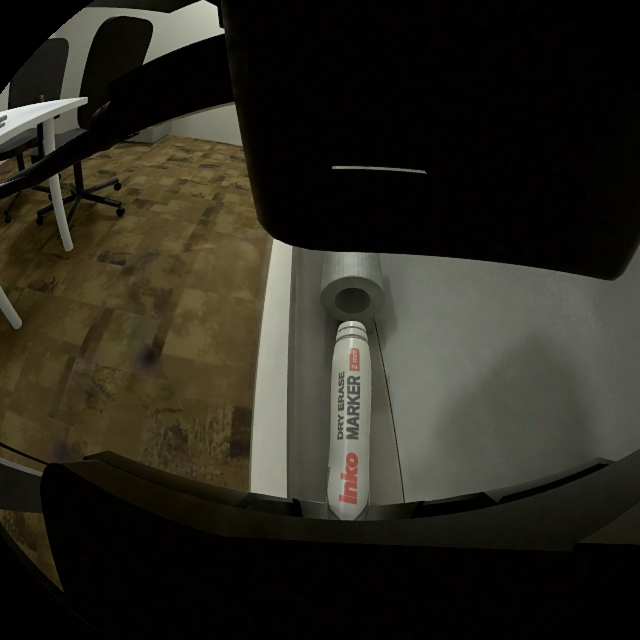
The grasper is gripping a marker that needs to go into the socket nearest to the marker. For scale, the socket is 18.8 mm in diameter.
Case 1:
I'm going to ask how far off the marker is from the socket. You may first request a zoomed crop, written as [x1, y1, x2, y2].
[280, 210, 500, 430]
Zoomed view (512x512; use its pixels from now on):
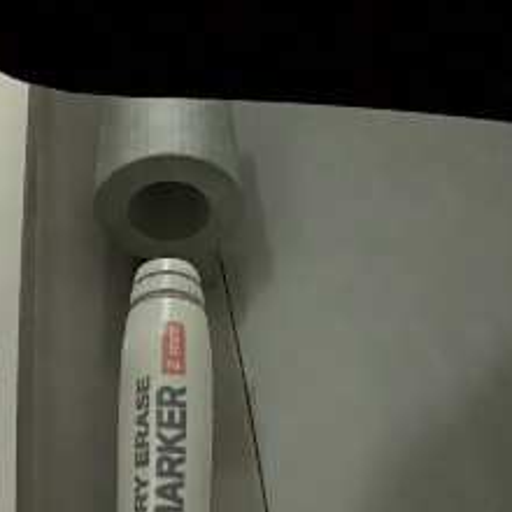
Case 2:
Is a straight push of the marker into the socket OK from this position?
No. Tilt the marker's back end 2 deg toward the camera, pivoting on its leading end. Then push it straight in.
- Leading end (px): (167, 277)
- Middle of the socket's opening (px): (169, 212)
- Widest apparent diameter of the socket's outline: 83 px
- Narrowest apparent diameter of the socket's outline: 59 px
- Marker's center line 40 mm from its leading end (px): (164, 465)
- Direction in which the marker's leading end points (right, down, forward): [0.07, -0.77, 0.63]
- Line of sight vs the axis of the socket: 45 deg
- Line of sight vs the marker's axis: 53 deg
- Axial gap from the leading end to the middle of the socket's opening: 19.5 mm
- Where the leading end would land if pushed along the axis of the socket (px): (166, 210)
